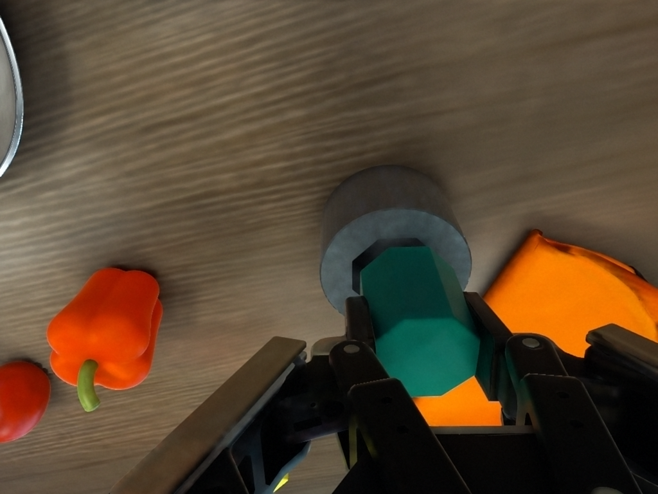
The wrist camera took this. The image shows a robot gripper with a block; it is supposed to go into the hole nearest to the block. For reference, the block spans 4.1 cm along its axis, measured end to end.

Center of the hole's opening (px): (395, 274)
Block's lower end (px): (405, 284)
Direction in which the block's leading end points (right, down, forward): [-0.01, -0.54, 0.84]
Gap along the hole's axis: 13.7 mm
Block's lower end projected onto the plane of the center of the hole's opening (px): (401, 264)
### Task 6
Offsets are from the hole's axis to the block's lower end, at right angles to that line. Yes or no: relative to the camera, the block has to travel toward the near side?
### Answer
No
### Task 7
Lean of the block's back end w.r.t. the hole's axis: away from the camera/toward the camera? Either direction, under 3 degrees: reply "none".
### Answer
none
